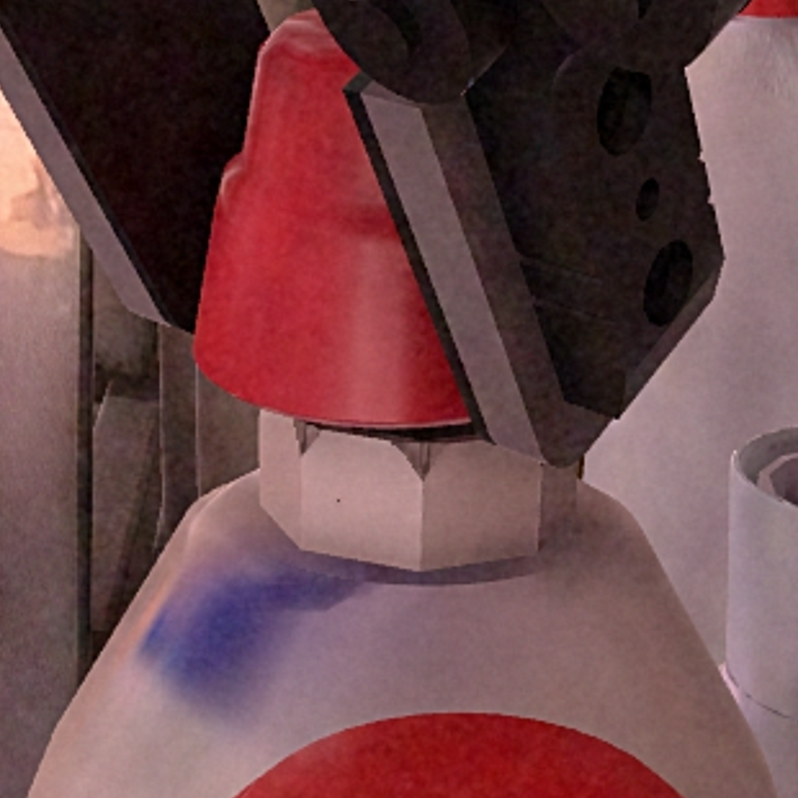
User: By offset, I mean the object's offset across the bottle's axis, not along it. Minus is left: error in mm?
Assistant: -2.2 mm
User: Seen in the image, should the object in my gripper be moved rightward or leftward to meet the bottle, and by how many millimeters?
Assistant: Rightward, 2.2 mm
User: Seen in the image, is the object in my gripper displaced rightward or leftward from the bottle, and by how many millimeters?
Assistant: Leftward, 2.2 mm
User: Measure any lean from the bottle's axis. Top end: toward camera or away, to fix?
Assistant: away
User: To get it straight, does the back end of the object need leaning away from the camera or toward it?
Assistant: Away from the camera
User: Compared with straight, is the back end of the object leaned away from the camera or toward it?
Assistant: Toward the camera
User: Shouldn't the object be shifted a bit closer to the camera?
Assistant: No
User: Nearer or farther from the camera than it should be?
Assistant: nearer
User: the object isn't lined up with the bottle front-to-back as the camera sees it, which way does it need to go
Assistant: back, away from the camera
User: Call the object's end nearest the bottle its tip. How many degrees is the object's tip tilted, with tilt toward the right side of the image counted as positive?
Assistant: 3°
